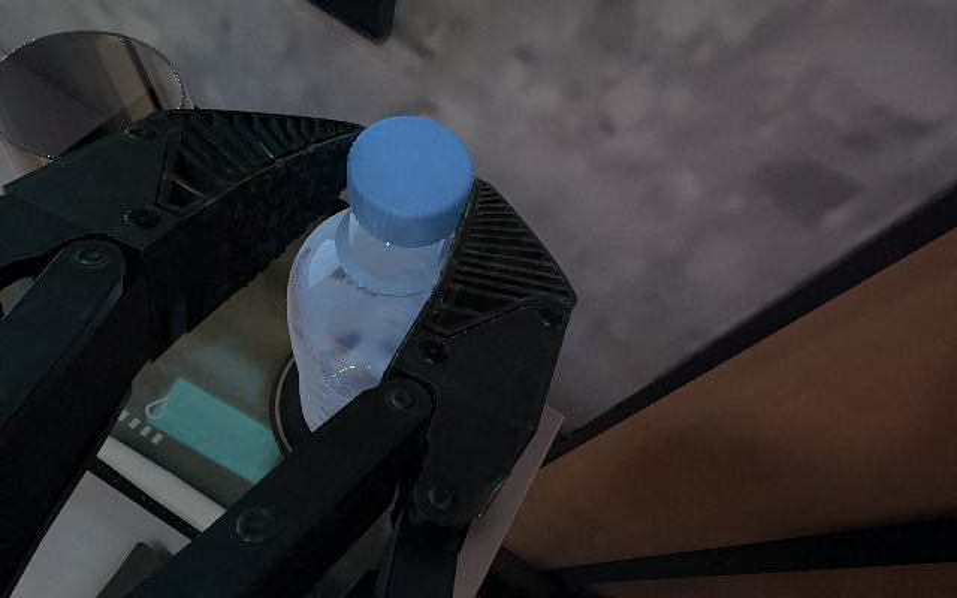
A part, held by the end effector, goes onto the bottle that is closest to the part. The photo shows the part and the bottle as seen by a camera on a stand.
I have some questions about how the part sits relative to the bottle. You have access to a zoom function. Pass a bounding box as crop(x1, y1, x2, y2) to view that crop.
crop(280, 110, 470, 300)
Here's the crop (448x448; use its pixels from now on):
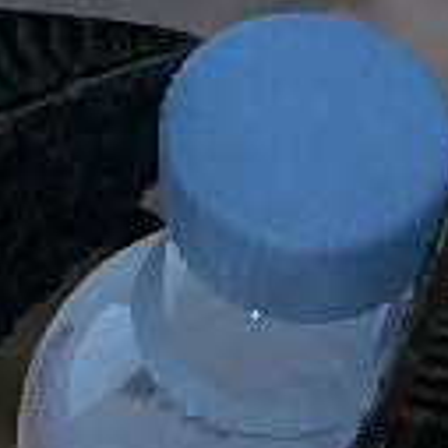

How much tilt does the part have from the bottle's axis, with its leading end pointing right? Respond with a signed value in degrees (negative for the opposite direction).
4.0

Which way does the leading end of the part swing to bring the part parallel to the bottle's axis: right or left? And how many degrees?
4.0° left

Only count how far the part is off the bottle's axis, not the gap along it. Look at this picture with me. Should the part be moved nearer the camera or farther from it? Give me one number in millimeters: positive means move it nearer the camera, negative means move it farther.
+5.1 mm

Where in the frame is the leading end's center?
x=304, y=203

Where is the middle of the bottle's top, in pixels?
x=282, y=264

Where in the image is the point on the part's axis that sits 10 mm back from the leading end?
x=310, y=147

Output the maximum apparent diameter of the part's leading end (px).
281

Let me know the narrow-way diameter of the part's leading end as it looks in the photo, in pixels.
231

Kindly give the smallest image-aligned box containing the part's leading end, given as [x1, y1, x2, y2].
[162, 91, 441, 324]

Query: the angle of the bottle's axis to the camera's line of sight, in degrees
34.1

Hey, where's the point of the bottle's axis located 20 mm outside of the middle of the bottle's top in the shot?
x=307, y=152

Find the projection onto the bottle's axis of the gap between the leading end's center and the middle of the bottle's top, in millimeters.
5.0

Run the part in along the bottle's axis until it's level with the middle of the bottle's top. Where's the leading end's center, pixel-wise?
x=298, y=229

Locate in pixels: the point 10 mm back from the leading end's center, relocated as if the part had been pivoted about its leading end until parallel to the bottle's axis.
x=317, y=146

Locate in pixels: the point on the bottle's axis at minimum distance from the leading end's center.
x=288, y=239
